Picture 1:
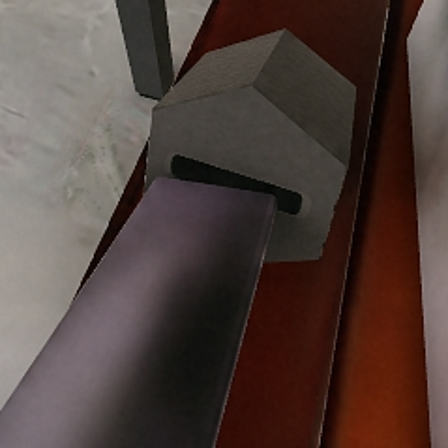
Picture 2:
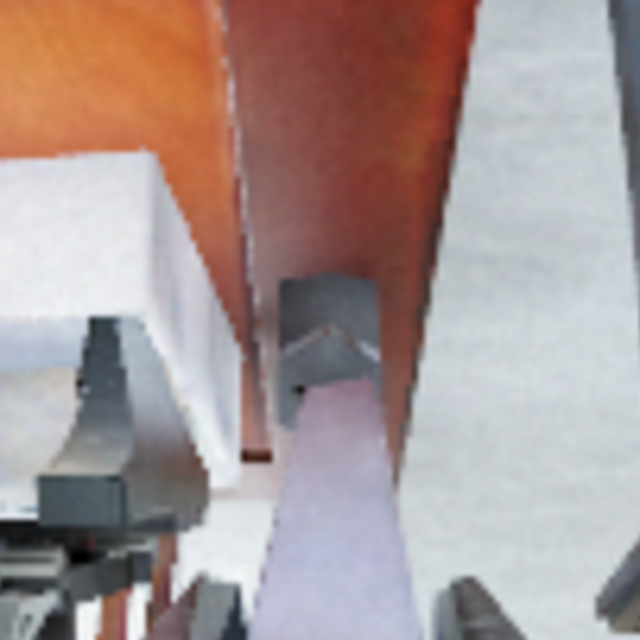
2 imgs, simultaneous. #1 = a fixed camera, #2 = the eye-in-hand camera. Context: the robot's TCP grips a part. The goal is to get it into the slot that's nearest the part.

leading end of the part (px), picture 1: (213, 192)
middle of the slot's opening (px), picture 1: (233, 183)
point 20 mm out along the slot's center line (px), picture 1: (193, 267)
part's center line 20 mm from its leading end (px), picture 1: (171, 282)
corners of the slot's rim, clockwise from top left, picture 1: (172, 152), (304, 194), (298, 217), (169, 173)
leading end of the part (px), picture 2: (338, 387)
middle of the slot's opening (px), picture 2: (329, 393)
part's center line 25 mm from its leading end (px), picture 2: (338, 398)
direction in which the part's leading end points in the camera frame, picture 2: [0.04, -0.21, 0.98]
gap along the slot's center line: 1.4 mm
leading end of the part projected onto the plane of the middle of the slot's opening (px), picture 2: (338, 387)
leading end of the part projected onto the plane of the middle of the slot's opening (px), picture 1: (215, 188)
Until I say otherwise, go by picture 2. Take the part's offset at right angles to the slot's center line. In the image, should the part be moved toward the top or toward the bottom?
Bottom
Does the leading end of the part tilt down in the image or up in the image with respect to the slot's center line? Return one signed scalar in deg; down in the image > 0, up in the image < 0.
1
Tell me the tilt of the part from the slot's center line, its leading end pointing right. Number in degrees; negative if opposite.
1
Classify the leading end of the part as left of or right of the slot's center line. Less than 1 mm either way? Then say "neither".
right
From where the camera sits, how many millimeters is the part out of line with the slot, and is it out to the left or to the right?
2.6 mm, to the right
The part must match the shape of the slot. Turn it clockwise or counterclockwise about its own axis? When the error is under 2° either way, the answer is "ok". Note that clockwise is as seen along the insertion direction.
clockwise
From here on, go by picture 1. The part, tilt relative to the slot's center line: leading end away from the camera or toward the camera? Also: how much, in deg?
1° toward
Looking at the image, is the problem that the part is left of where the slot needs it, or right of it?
It's left of it.
